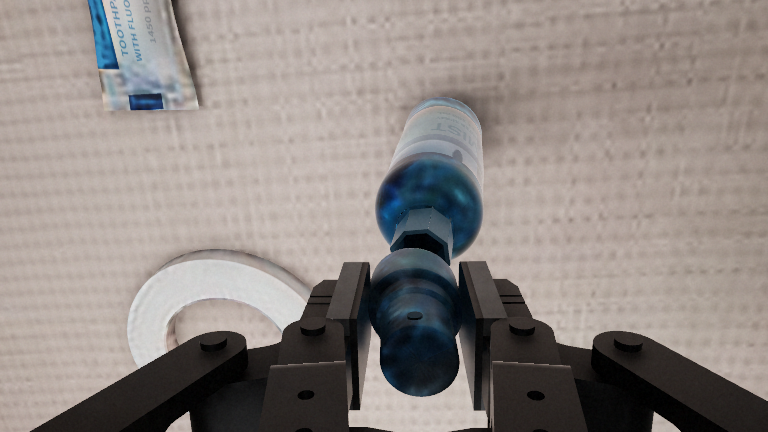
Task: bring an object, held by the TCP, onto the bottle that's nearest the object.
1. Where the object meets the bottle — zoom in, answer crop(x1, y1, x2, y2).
crop(320, 180, 570, 430)
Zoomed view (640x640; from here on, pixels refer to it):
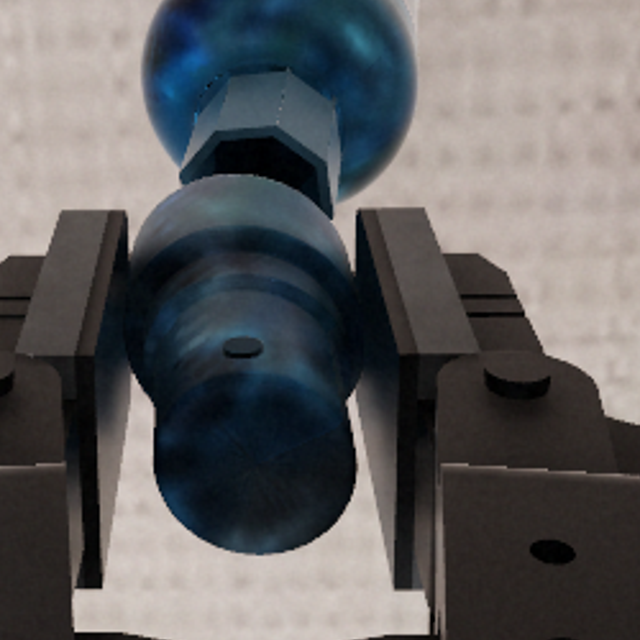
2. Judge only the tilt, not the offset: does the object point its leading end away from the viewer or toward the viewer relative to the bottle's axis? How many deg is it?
away, 9°
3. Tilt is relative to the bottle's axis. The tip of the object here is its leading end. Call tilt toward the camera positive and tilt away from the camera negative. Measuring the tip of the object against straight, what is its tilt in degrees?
-9°
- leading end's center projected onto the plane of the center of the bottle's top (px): (253, 210)
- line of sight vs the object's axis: 22°
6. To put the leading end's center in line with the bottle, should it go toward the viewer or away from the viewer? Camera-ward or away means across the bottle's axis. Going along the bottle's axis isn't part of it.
toward
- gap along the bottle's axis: 15.2 mm
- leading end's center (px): (240, 275)
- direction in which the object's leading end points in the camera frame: [0.04, -0.27, 0.96]
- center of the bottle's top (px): (256, 196)
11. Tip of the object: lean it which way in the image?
Right
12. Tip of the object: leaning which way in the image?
Left
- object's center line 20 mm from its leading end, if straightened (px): (219, 378)
